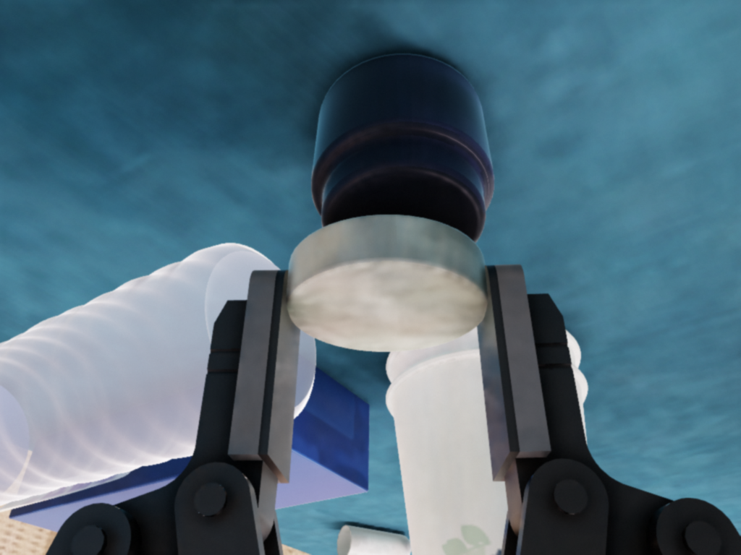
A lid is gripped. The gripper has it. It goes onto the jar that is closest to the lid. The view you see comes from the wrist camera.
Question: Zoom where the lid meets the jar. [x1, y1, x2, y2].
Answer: [190, 0, 580, 390]
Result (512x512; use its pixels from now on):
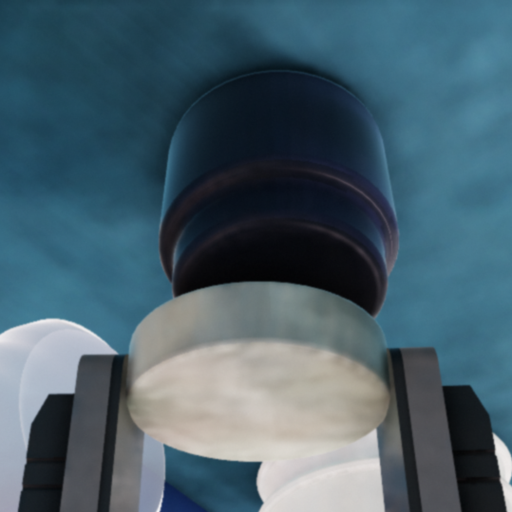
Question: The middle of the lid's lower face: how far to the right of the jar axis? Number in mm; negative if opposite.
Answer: -4
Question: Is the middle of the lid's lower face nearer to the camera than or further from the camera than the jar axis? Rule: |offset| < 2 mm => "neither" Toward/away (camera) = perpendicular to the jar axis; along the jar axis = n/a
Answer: further
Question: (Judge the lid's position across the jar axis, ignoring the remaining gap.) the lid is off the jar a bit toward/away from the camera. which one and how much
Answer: away, 3 mm
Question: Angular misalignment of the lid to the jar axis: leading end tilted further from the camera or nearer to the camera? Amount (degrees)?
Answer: nearer, 8.2°
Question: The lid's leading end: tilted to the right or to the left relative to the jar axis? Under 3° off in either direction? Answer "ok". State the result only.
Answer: ok
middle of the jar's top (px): (279, 299)
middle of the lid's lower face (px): (257, 353)
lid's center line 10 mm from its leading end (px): (258, 410)
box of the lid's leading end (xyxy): [129, 278, 386, 409]
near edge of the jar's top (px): (279, 218)
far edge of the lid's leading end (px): (259, 409)
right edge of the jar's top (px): (387, 297)
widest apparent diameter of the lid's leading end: 257 px
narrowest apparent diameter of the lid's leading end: 131 px
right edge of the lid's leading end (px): (385, 351)
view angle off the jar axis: 47.6°
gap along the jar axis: 8 mm
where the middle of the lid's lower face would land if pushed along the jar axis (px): (257, 313)
